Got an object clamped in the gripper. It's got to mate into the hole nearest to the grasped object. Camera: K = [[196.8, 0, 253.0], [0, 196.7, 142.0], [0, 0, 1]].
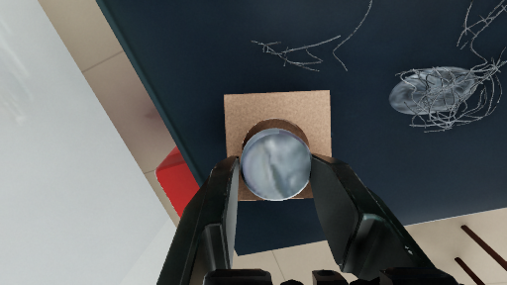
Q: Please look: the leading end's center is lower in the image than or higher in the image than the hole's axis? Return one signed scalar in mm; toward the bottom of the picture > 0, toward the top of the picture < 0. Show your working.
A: Leading end at [274, 160], hole at [275, 152]
Gap along the axis ≈ 4.9 mm
Pushed straight in, it lands at [273, 159]
Its miss has a component of 6.9 px toward the bottom of the picture
Scale that way ≈ 1.7 px/mm
Offset = 6.9 / 1.7 = 4.1 mm
=> 4.1
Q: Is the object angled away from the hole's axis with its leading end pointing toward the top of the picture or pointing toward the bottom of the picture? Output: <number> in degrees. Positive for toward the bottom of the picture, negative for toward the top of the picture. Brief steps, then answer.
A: Leading end at [274, 160]
10 mm back along its center line: [276, 165]
If it were straight, that would be at [276, 163]
The difference has a component of 2.3 px toward the bottom of the picture
At about 1.95 px/mm, that's 2.3 / 1.95 = 1.2 mm
Its tail end leans asin(1.2 / 10) = 7° that way, so its leading end points toward the top of the picture
=> -7
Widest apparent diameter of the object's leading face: 66 px
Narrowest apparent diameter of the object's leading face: 63 px
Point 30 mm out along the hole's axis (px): [283, 159]
